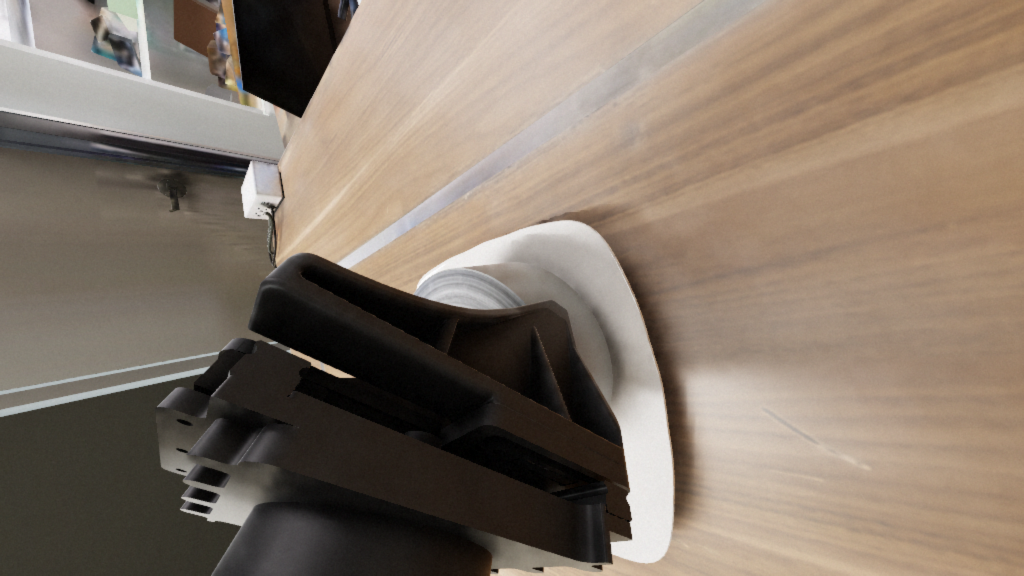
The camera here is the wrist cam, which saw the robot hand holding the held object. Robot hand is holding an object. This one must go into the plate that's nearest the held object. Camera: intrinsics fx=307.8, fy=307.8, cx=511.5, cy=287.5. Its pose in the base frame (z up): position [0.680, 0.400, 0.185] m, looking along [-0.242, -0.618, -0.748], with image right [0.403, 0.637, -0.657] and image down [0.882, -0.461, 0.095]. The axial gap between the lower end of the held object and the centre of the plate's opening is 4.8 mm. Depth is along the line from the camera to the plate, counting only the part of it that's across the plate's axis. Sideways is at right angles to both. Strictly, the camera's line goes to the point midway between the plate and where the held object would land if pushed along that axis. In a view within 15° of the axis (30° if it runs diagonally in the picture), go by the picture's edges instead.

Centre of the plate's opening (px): [511, 380]
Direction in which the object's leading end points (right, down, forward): [0.61, -0.13, 0.78]
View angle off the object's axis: 42 degrees
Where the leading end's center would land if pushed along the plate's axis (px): [522, 356]
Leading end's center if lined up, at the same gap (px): [507, 382]
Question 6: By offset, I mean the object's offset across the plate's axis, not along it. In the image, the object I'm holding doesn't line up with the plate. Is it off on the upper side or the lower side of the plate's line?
upper
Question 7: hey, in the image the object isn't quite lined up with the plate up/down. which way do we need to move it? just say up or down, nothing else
down
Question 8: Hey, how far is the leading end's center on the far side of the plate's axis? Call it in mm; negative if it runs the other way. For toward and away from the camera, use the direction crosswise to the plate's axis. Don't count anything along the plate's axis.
-20.5
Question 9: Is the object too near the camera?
Yes
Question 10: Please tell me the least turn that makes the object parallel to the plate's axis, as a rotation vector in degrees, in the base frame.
[2, -3, 0]
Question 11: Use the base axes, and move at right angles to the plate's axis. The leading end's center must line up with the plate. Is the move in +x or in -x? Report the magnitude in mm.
+x, 12.2 mm
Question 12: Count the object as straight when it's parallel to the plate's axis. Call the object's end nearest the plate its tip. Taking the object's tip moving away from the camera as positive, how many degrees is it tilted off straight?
2°
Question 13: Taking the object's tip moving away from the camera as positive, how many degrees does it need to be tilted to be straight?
-2°
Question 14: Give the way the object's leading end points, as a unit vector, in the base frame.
[-0.06, -0.03, -1.00]
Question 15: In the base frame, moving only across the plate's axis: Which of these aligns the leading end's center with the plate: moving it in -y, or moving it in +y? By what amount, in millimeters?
-y, 20.5 mm
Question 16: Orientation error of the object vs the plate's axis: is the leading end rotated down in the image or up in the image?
Up
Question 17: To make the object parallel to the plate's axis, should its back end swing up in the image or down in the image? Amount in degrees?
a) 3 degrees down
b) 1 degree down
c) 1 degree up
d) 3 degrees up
d
